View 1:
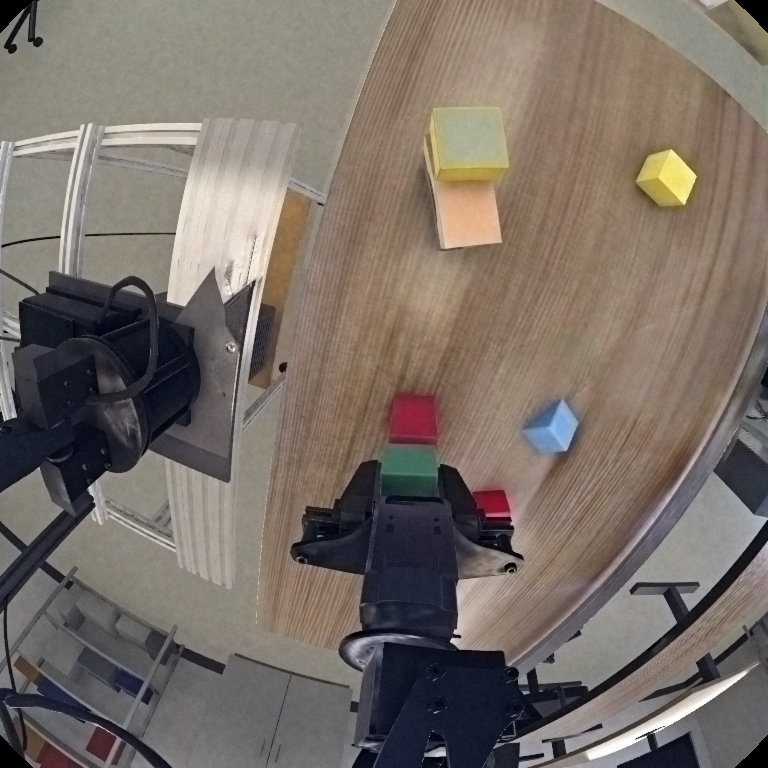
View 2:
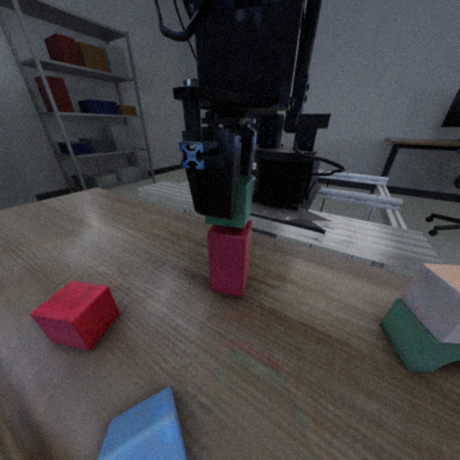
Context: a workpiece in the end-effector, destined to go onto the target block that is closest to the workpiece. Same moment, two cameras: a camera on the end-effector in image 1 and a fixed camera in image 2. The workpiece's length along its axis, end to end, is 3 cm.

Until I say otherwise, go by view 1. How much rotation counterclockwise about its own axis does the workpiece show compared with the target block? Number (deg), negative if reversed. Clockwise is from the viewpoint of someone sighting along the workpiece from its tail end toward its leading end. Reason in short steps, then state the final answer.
Across its leading end, its midline runs from (384, 463) to (433, 464)
Matched to the target block, that would run from (384, 463) to (433, 465)
So it's rolled about 1° counterclockwise
Answer: +1
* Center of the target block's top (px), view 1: (412, 456)
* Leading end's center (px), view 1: (408, 464)
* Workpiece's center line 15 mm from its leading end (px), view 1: (408, 479)
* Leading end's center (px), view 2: (229, 217)
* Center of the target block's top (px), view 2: (231, 225)
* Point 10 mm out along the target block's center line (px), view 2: (231, 214)
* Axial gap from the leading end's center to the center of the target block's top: 5.7 mm
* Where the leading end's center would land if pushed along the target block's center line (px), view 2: (229, 224)
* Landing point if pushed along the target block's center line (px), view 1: (409, 459)
